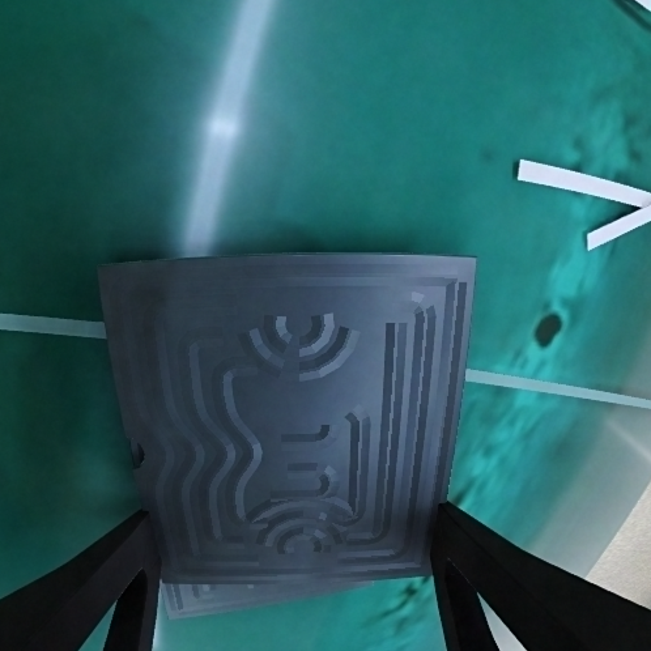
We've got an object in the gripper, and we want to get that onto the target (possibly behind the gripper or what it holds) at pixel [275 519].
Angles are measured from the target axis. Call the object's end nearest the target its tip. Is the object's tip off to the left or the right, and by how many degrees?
The right, 12.2°

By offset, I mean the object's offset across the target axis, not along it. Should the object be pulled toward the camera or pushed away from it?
pushed

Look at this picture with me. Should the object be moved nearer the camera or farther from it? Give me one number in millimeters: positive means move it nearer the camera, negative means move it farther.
-34 mm

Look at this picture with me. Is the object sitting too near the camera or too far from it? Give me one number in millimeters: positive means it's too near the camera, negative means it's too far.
+34 mm

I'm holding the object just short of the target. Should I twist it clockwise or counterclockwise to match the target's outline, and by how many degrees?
Clockwise, 3.3 degrees.

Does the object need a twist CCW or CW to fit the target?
It needs a 3.3° twist CW.

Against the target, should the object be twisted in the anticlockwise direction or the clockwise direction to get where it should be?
clockwise

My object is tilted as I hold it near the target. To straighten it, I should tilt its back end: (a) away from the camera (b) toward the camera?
a

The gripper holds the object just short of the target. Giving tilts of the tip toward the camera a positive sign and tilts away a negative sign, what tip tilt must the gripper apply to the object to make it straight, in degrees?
+8.2°

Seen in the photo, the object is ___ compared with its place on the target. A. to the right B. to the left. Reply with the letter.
A

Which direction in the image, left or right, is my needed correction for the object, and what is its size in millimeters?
Left, 10 mm

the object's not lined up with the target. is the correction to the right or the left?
to the left
